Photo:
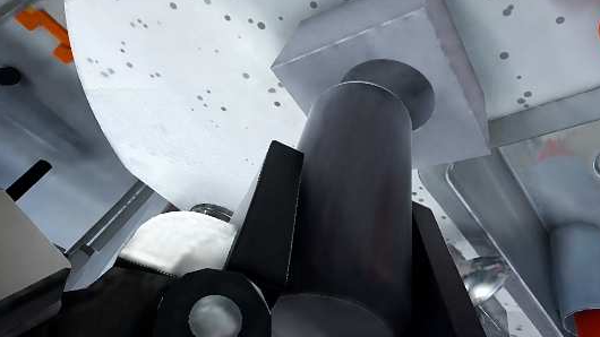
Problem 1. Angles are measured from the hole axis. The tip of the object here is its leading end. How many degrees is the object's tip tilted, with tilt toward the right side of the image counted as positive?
-3°

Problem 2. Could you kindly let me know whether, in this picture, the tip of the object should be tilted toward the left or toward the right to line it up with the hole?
The tip should be tilted toward the right.

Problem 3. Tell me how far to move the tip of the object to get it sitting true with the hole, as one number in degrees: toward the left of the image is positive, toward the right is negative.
-3°

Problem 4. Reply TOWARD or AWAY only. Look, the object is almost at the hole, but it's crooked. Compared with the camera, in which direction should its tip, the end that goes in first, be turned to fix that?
TOWARD

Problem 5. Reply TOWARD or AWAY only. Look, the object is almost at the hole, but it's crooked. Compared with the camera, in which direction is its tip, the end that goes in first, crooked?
AWAY

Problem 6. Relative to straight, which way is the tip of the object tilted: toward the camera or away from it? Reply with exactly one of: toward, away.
away

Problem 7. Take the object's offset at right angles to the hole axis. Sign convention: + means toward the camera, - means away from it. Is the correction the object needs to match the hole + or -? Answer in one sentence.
The correction is -.

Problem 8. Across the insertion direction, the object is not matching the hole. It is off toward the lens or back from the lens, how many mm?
Toward the lens, 4.3 mm.

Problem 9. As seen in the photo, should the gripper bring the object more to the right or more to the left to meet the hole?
It should bring it more to the right.

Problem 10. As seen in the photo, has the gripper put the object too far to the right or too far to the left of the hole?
It has put it too far to the left.
